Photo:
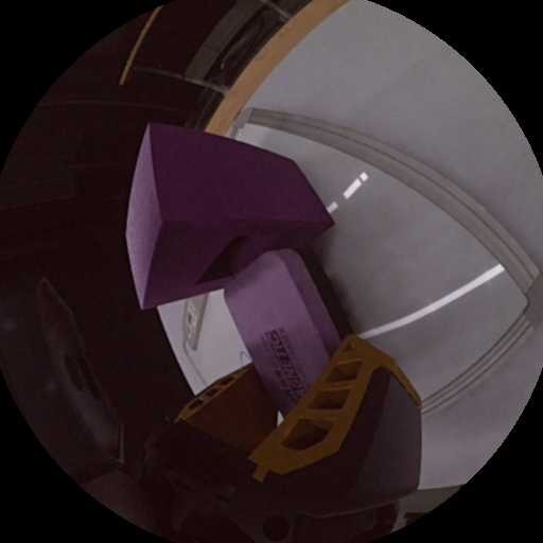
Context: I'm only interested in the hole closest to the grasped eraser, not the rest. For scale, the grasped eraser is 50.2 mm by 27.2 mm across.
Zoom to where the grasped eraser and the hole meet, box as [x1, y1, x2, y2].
[110, 140, 410, 440]
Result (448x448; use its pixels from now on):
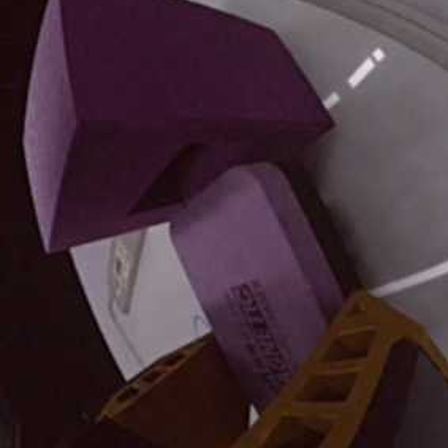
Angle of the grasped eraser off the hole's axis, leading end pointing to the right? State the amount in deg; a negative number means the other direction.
0
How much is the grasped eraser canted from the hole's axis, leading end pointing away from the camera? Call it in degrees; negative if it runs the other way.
0
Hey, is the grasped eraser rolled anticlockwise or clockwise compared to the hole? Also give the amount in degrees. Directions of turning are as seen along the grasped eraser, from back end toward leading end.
2° clockwise
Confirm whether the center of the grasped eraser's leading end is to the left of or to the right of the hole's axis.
Right
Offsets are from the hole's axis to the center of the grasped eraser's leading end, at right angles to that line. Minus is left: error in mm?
12 mm
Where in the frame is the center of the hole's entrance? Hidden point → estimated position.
(183, 181)
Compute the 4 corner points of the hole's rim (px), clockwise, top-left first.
(186, 143), (255, 139), (182, 203), (125, 216)
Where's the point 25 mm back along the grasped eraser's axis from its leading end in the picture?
(255, 251)
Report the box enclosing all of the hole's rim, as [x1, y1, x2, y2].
[125, 139, 255, 216]
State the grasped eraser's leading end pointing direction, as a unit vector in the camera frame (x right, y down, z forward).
[-0.42, -0.89, 0.18]
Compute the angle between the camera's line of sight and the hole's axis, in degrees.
72
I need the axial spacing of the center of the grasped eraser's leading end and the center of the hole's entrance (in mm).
7
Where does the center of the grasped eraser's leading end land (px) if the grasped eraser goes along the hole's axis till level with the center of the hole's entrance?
(216, 167)
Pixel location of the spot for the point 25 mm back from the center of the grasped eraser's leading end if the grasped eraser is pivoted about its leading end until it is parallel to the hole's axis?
(254, 251)
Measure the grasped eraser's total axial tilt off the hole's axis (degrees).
1
